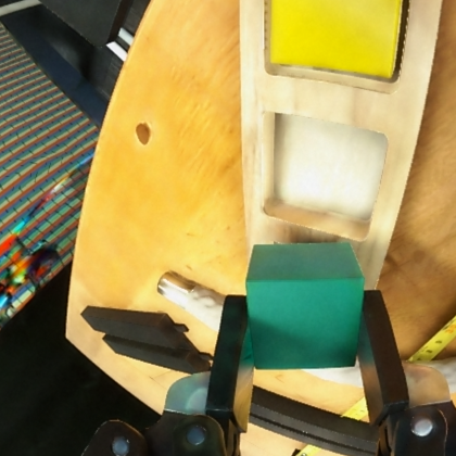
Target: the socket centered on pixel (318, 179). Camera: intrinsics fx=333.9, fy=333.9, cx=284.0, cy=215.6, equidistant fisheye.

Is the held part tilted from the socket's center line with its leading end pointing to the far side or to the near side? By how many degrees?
23 degrees to the far side

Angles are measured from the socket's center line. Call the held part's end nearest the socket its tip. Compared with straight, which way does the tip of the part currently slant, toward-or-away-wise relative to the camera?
Away from the camera

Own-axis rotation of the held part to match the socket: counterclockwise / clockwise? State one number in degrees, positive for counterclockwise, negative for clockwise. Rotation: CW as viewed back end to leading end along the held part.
-7

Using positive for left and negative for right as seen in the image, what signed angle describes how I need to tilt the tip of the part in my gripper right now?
-14°

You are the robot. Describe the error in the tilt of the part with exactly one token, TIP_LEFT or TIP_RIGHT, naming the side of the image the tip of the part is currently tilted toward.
TIP_LEFT
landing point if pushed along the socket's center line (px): [314, 261]
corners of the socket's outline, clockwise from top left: [263, 109], [390, 134], [366, 242], [262, 214]

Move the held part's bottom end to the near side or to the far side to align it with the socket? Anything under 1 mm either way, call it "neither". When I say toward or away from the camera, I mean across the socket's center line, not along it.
near side

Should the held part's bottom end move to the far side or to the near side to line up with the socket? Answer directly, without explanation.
near side
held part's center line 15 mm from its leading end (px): [304, 312]

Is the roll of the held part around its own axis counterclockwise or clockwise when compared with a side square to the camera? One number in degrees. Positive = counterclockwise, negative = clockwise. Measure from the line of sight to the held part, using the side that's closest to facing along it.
-3
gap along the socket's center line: 14 mm
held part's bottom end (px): [302, 287]

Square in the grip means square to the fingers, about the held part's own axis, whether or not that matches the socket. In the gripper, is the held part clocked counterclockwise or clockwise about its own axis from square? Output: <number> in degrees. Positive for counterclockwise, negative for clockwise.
-1
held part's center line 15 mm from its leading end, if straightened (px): [286, 319]
